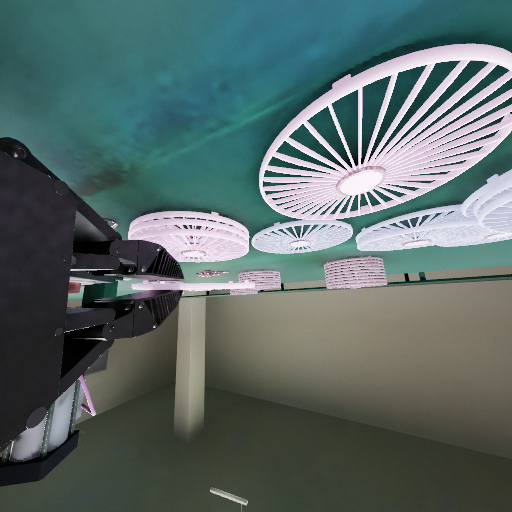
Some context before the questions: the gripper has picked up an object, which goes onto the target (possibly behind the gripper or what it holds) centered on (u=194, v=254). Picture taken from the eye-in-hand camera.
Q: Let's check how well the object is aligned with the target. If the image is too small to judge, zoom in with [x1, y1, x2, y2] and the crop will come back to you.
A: [150, 180, 330, 360]
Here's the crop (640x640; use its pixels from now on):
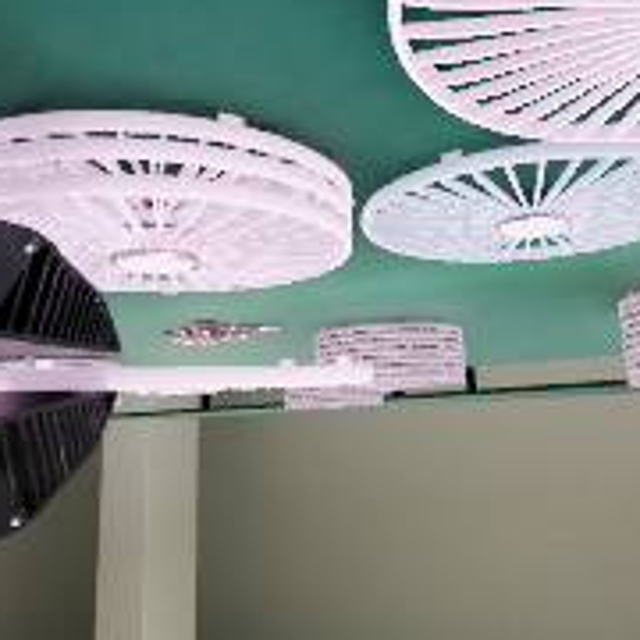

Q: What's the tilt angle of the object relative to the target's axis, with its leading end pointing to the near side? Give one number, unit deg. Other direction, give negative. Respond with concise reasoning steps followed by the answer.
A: If it were straight, the object would be seen about 84° from end-on
It's seen about 89° from end-on
Its rear end leans 89 - 84 = 5° to the far side, so its leading end points to the near side
Answer: +5

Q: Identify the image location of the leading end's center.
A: (174, 358)

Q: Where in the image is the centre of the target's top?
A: (156, 266)

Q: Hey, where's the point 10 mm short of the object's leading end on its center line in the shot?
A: (173, 386)

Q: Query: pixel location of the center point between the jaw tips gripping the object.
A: (69, 370)

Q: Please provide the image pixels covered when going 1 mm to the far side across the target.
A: 0.6

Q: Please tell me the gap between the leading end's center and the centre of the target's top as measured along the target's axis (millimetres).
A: 33.2

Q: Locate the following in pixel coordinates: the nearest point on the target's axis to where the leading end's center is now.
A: (154, 358)

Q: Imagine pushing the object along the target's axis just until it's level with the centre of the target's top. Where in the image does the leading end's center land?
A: (176, 267)

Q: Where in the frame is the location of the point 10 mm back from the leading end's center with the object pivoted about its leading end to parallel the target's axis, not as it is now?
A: (173, 386)
